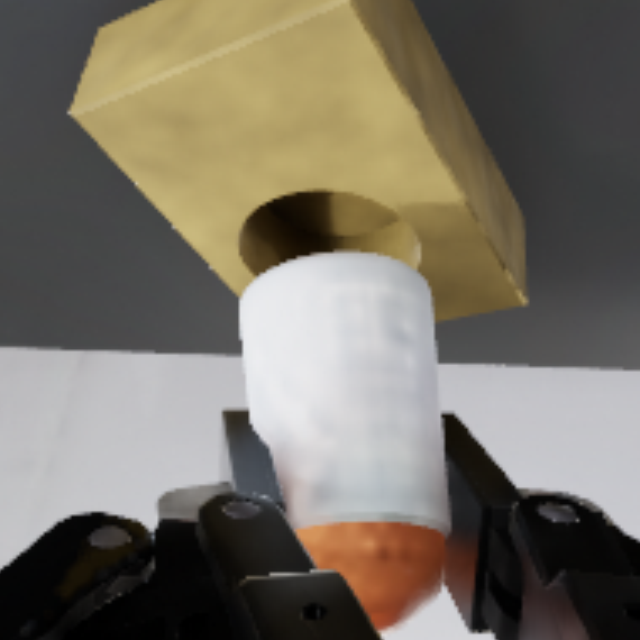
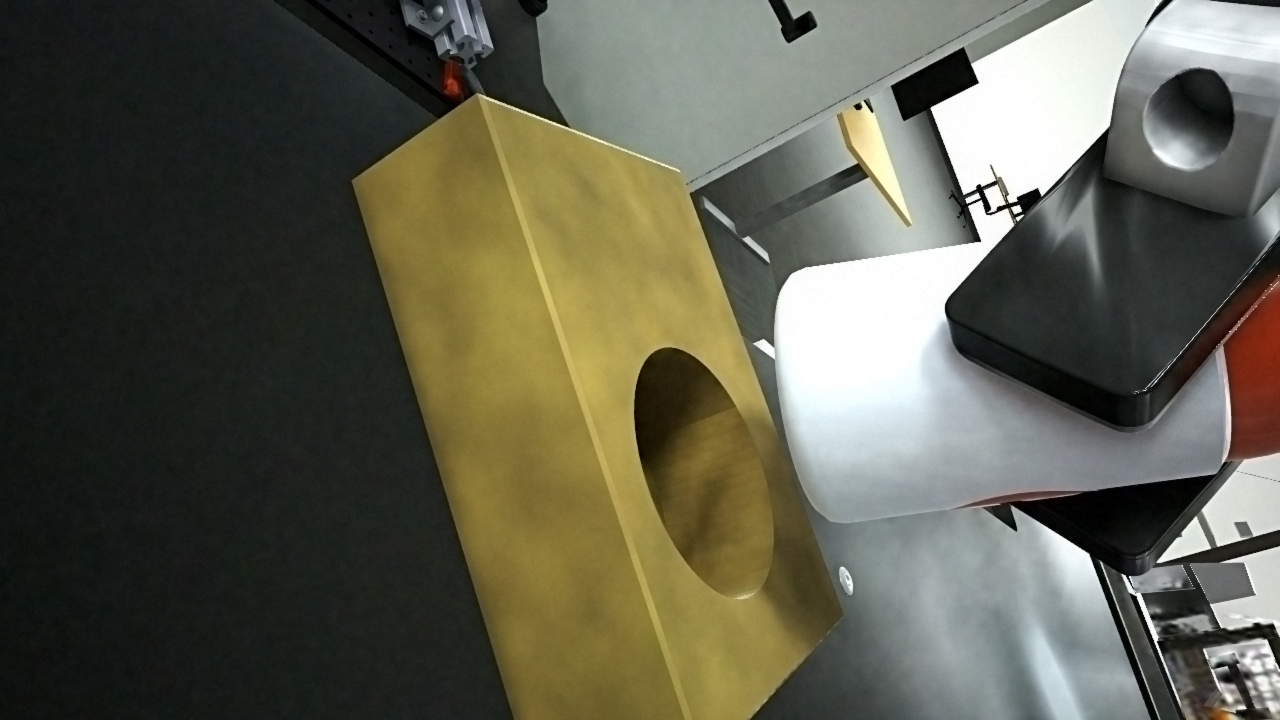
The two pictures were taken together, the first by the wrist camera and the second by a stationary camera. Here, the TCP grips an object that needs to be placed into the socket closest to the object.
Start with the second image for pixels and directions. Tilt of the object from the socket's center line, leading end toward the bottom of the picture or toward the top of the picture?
up

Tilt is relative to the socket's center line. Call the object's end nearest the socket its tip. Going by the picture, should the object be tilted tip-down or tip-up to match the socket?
tip-down

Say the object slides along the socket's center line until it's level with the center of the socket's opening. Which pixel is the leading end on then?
[713, 431]

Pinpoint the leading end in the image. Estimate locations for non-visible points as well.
[807, 396]

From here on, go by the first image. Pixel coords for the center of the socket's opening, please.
[327, 251]

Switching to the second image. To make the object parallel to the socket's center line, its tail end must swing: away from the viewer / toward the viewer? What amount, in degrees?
4° toward

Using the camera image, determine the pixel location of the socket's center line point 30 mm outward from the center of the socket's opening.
[914, 396]

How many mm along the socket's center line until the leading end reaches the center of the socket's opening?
15.4 mm

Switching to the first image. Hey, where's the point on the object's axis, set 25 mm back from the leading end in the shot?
[344, 420]

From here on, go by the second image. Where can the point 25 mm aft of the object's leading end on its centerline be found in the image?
[1001, 369]

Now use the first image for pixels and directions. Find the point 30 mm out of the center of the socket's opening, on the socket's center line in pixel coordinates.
[312, 378]

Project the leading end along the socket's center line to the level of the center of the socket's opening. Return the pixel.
[339, 231]

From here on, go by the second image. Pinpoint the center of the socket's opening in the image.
[710, 467]

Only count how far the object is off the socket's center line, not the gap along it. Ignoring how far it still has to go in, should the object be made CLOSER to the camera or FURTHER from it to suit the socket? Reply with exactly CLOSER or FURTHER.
CLOSER

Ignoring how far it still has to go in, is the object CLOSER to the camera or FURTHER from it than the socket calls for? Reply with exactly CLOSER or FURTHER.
FURTHER

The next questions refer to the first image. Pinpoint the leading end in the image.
[332, 294]

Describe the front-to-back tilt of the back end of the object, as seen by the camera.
Leaning away from the camera

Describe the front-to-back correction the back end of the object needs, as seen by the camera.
Leaning toward the camera
